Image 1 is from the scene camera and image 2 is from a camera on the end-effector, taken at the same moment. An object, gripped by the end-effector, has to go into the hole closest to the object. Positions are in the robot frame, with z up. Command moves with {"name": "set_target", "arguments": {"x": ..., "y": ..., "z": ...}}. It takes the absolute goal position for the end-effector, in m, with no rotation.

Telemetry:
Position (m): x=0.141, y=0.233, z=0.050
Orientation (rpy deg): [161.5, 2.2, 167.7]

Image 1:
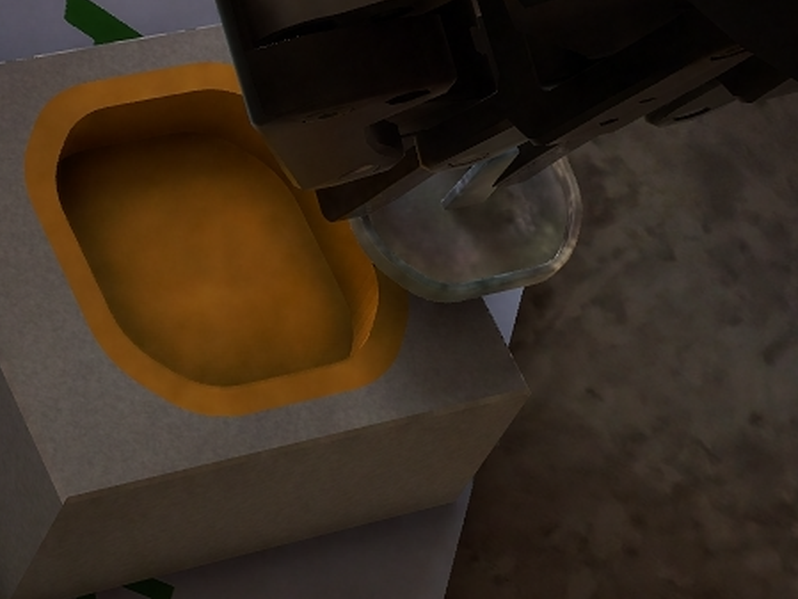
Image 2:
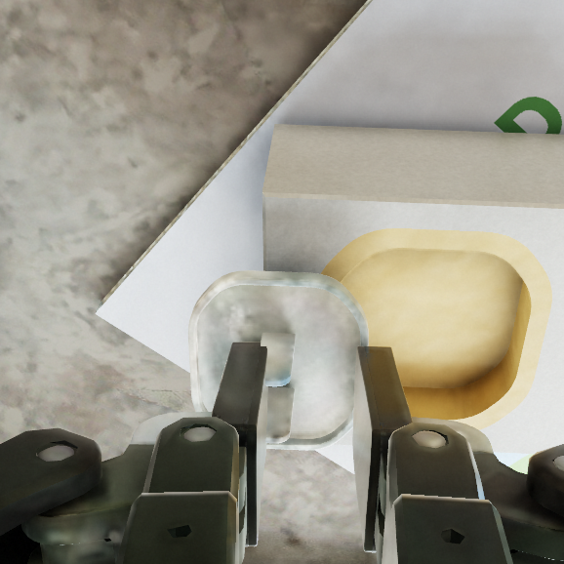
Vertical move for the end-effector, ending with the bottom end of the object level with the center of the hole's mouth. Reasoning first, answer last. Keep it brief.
Now at x=0.141, y=0.233, z=0.050
Move by x=0.000, y=0.000, z=-0.011
x: 0.141 + 0.000 = 0.141
y: 0.233 + 0.000 = 0.233
z: 0.050 - 0.011 = 0.039
=> {"name": "set_target", "arguments": {"x": 0.141, "y": 0.233, "z": 0.039}}
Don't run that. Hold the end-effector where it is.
{"name": "set_target", "arguments": {"x": 0.141, "y": 0.233, "z": 0.050}}
